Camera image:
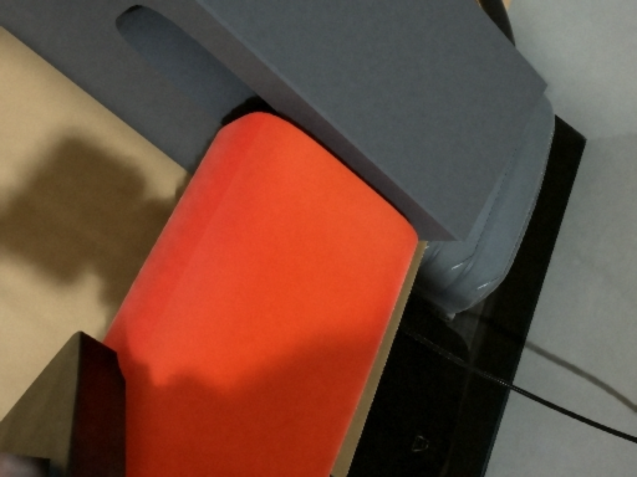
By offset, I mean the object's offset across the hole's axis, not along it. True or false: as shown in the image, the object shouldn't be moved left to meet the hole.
False

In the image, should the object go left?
Yes

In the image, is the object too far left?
No

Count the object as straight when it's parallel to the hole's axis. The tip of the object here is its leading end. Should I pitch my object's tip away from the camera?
No.

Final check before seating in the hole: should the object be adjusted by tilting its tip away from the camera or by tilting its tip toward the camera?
It should be adjusted by tilting its tip 12° toward the camera.

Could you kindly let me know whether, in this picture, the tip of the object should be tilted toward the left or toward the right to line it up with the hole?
The tip should be tilted toward the right.
